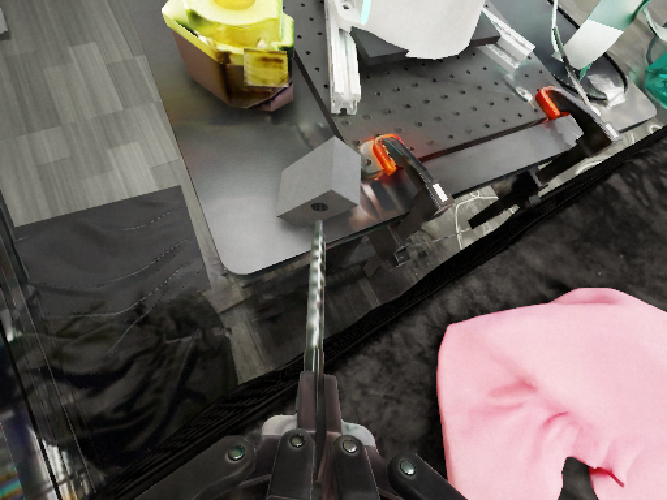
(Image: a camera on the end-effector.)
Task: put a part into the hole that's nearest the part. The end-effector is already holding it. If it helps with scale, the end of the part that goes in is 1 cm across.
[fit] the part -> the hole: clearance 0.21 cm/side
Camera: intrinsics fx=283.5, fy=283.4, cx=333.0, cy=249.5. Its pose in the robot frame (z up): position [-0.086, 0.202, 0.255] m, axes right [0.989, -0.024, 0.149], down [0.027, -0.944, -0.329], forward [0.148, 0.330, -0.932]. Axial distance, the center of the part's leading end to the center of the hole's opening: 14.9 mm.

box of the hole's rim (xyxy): [310, 202, 328, 211]

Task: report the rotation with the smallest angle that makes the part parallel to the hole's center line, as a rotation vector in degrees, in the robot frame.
[15, -1, -1]

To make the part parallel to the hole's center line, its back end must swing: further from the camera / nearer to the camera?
further

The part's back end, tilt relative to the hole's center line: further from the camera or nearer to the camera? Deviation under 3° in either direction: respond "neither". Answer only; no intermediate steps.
nearer

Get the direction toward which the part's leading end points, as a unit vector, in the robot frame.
[0.06, 0.96, -0.27]

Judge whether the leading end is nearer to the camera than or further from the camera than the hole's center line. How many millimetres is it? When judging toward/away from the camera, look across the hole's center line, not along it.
nearer, 4 mm

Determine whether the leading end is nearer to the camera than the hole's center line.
yes
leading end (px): (319, 222)
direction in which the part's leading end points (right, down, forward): [0.00, -0.82, 0.57]

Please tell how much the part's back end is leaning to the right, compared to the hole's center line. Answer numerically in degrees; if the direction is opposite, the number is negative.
2

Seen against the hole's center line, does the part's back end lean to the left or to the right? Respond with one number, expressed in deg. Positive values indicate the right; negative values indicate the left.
2
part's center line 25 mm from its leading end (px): (318, 250)
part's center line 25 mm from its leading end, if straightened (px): (316, 254)
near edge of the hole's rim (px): (319, 202)
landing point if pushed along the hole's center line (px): (320, 205)
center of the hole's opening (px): (319, 207)

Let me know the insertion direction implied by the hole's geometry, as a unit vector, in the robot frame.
[0.08, 1.00, 0.00]
